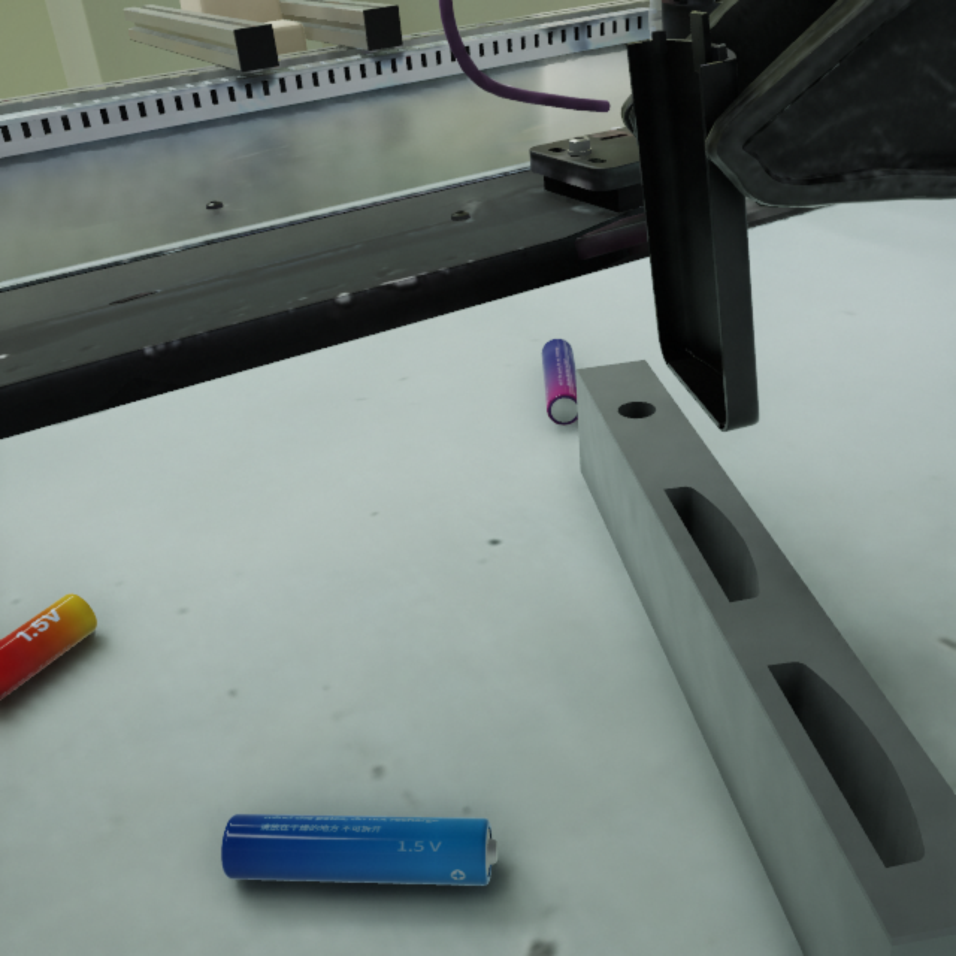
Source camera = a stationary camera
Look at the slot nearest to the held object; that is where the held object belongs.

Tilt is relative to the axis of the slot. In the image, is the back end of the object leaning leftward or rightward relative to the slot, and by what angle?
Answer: Leftward, 5.5°

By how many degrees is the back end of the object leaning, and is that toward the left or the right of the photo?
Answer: 5.5°, toward the left.

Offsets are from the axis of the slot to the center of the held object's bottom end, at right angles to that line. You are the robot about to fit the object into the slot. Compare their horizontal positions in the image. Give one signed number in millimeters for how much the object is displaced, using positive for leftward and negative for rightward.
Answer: +1 mm

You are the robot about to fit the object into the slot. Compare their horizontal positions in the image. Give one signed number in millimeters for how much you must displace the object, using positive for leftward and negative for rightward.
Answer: -1 mm

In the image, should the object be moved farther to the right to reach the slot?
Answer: Yes
